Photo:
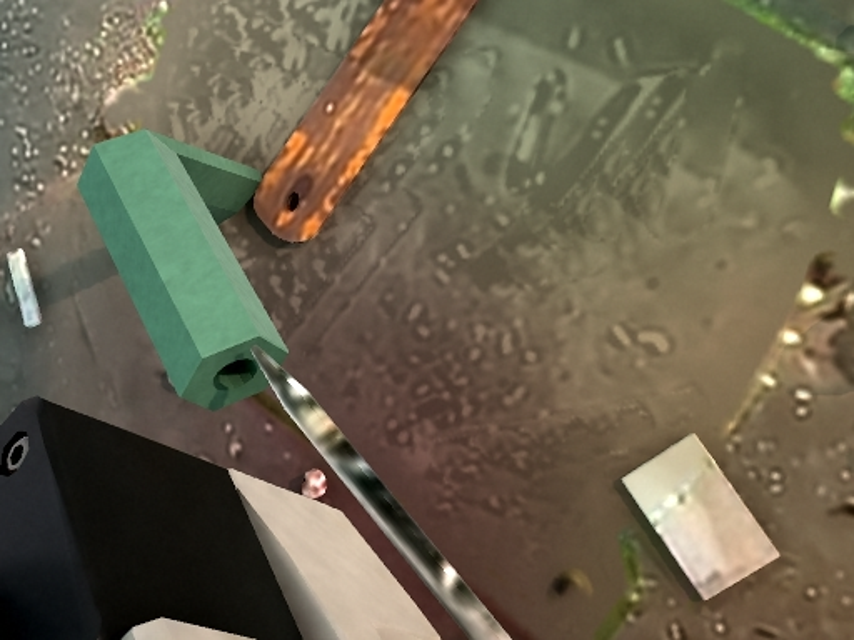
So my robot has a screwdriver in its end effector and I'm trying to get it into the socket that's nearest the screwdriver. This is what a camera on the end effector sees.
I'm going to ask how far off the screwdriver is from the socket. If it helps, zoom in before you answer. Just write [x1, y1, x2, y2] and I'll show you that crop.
[120, 270, 360, 510]
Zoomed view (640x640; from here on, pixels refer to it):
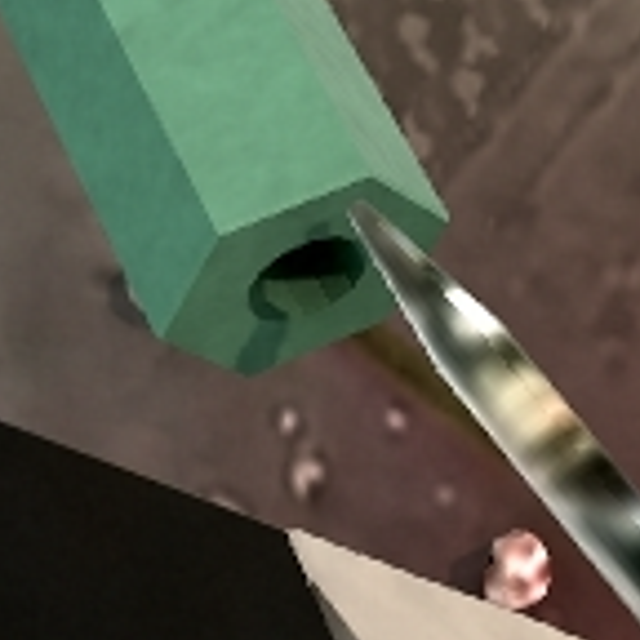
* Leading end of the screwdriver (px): (356,206)
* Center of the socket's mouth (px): (307,279)
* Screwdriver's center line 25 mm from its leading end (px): (567,467)
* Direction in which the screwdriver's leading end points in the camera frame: [-0.63, -0.69, 0.36]
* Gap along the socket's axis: 0.002 m
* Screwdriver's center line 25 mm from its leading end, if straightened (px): (510,489)
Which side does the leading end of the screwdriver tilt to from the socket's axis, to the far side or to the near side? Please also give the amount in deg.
Near side, 5°
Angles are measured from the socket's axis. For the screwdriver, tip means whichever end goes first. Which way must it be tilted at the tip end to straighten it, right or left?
right
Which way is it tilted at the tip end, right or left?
left
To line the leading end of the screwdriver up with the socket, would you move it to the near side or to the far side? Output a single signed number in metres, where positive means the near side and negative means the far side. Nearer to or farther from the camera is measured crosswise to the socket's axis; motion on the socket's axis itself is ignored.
-0.010
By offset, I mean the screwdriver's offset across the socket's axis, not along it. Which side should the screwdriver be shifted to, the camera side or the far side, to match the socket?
The far side, 10 mm.
